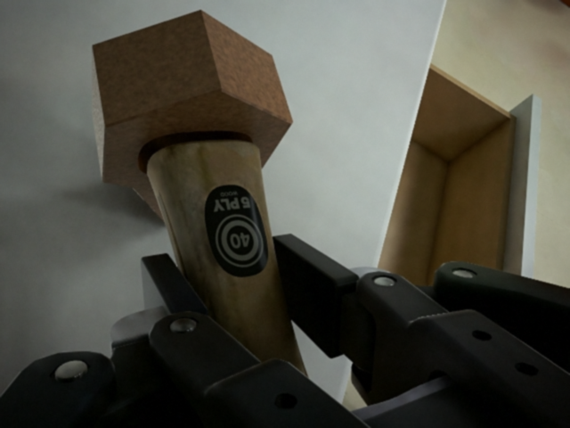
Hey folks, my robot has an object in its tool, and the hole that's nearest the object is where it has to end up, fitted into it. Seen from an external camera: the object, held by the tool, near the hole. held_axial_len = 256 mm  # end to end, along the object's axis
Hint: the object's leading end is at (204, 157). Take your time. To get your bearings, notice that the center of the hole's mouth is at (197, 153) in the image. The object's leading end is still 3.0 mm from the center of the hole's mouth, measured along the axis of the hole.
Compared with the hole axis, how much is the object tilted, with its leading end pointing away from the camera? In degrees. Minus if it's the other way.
-1
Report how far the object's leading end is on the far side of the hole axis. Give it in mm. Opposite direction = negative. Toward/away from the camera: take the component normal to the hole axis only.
-3
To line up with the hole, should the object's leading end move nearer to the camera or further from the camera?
further
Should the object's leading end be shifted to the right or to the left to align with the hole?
left
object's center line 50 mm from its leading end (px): (239, 319)
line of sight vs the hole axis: 61°
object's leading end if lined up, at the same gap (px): (199, 162)
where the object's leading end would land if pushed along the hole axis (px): (202, 148)
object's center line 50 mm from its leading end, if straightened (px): (241, 317)
